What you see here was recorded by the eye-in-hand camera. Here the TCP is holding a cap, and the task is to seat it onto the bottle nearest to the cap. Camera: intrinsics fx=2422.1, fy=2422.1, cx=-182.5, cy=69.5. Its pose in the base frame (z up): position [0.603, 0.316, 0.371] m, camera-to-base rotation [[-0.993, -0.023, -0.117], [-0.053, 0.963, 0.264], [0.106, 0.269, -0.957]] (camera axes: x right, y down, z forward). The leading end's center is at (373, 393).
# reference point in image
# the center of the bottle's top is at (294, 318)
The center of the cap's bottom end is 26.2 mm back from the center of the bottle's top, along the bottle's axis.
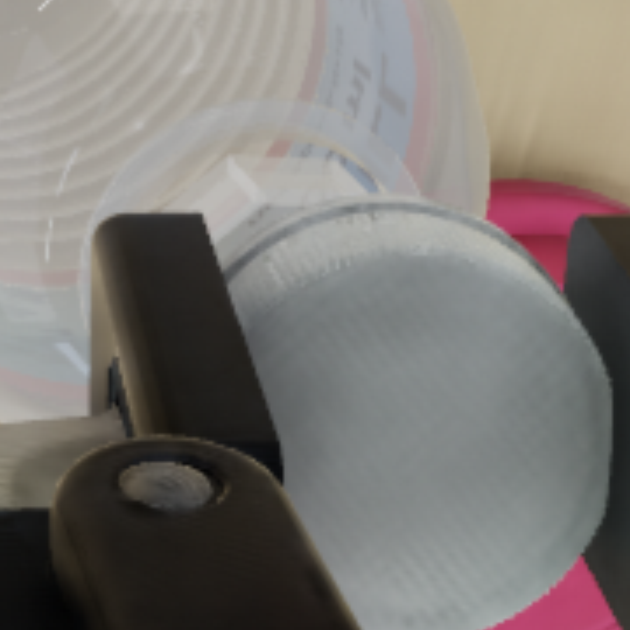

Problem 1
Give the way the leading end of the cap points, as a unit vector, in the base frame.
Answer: [-0.14, 0.07, -0.99]

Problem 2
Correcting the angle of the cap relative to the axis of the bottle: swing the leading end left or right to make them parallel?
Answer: Left

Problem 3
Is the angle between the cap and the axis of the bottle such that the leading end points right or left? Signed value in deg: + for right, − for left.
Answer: 8

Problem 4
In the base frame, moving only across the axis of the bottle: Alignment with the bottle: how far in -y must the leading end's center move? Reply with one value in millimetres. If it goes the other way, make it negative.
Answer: -4.7

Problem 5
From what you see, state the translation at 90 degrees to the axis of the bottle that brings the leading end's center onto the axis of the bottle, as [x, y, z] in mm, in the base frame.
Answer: [-2.8, 4.7, 0.0]

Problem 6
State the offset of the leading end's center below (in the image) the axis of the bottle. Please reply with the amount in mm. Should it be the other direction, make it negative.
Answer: -4.9

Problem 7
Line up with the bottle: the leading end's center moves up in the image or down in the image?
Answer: Down

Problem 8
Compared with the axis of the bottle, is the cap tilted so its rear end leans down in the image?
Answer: No

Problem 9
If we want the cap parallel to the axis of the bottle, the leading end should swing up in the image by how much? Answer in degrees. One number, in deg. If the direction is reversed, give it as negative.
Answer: 5
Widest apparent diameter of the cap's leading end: 419 px
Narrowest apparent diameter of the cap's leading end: 391 px
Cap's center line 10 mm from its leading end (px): (402, 441)
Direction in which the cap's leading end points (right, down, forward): [0.03, -0.19, 0.98]
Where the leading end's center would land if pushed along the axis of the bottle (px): (266, 263)
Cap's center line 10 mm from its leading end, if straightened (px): (422, 453)
